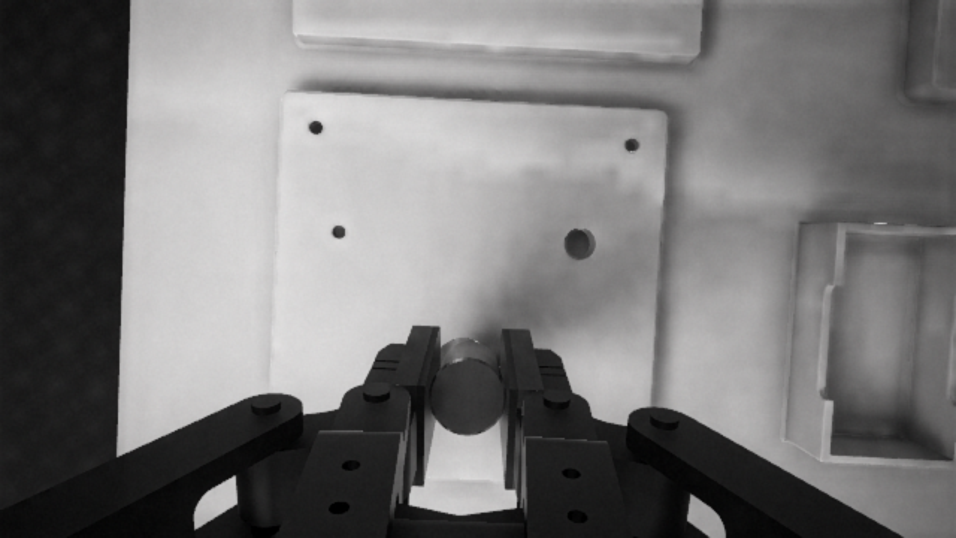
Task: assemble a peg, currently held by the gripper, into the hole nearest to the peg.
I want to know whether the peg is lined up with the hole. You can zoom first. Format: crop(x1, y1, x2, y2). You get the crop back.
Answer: crop(380, 290, 550, 460)
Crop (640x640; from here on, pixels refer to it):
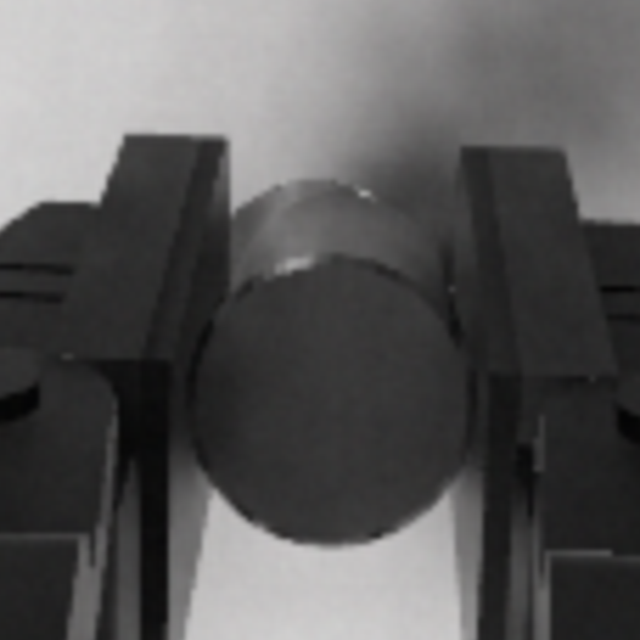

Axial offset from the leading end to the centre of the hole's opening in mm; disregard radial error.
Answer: Unclear when looking along the axis: probably 0 to 15 mm. A side view would settle it.
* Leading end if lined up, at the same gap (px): [313, 300]
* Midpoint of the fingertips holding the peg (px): [336, 321]

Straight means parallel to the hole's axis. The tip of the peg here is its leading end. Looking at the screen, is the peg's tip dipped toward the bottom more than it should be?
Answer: Yes

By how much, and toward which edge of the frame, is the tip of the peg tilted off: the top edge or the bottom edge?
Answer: 5° toward the bottom edge
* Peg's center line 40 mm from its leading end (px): [332, 377]
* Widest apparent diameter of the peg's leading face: 213 px
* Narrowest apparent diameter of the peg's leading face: 211 px

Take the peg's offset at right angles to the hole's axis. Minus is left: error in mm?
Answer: 2.0 mm
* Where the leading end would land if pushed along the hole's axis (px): [340, 290]
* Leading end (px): [340, 298]
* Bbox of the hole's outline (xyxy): [202, 181, 425, 402]
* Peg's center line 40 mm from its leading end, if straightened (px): [336, 432]
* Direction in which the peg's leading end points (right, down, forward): [0.00, 0.04, 1.00]
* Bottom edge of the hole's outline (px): [314, 404]
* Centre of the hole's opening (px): [314, 292]
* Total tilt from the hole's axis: 5°
